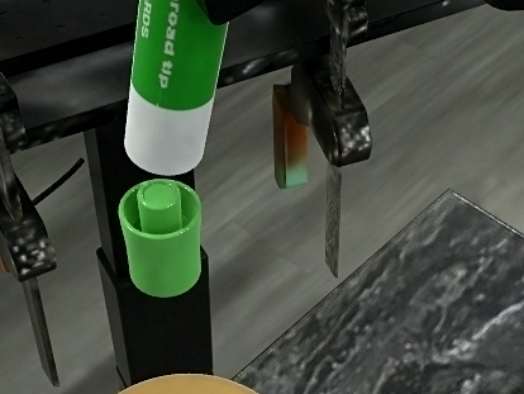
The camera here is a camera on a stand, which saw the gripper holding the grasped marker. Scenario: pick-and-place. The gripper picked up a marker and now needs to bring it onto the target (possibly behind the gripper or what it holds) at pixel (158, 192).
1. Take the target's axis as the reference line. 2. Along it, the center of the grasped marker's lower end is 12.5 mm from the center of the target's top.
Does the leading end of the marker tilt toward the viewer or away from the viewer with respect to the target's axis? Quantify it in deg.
1° away

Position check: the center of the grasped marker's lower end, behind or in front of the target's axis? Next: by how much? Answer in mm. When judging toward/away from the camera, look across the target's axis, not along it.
0.8 mm behind

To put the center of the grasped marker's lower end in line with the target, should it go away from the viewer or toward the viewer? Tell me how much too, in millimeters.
0.8 mm toward

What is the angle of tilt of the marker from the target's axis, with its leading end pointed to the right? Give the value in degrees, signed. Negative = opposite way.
-9

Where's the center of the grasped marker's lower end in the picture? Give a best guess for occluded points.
(163, 148)

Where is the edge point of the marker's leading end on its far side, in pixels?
(161, 121)

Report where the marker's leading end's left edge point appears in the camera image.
(124, 146)

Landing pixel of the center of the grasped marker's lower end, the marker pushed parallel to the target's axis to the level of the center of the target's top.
(166, 189)
